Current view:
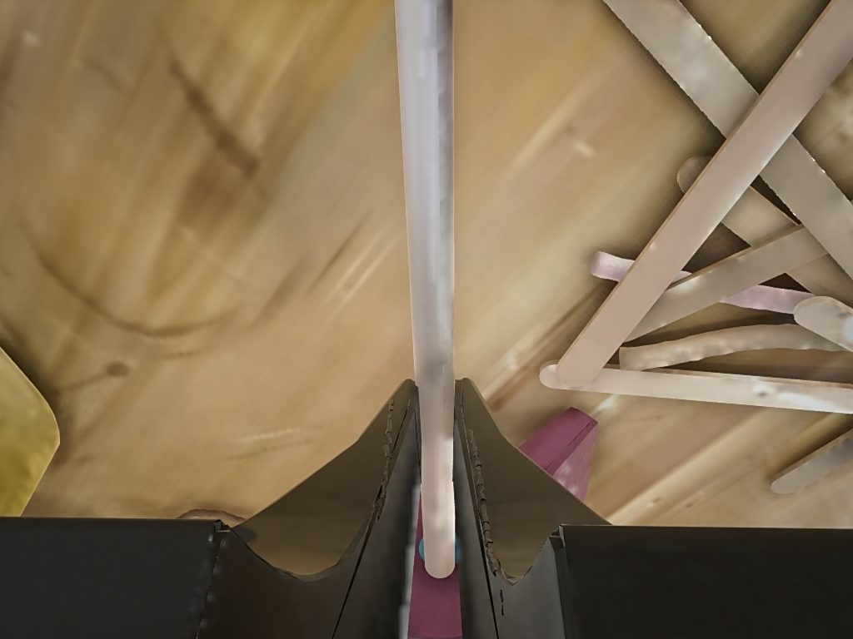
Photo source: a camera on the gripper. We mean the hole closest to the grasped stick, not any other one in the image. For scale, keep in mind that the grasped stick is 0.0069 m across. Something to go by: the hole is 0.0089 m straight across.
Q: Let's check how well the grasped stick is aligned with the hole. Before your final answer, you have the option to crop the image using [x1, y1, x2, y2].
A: [340, 459, 520, 639]
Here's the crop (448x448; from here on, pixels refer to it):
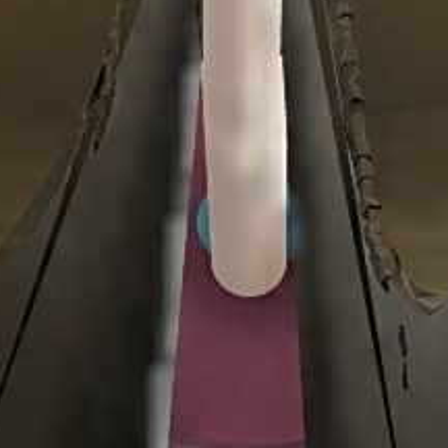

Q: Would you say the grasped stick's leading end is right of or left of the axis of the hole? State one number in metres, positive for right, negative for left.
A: -0.0005

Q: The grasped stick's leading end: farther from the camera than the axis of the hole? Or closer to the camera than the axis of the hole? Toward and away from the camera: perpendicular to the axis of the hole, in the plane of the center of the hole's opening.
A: closer

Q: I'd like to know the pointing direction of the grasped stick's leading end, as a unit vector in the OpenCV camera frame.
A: [0.03, 0.72, 0.70]

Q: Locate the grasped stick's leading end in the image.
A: (249, 263)

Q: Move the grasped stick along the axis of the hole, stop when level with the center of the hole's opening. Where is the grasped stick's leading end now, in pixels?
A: (249, 277)

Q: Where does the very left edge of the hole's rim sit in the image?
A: (206, 222)

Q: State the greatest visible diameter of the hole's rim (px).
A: 93

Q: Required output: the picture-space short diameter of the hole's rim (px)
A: 80

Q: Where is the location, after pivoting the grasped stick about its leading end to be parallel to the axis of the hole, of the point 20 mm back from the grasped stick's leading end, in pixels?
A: (244, 134)

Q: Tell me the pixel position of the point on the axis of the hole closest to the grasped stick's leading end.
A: (252, 207)

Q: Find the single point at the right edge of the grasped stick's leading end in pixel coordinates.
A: (286, 262)

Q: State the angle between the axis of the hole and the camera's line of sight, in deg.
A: 34

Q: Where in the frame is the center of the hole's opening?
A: (253, 220)

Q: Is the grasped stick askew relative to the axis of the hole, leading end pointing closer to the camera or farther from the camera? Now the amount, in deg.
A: 4 deg farther

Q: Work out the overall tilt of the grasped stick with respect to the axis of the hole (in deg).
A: 4
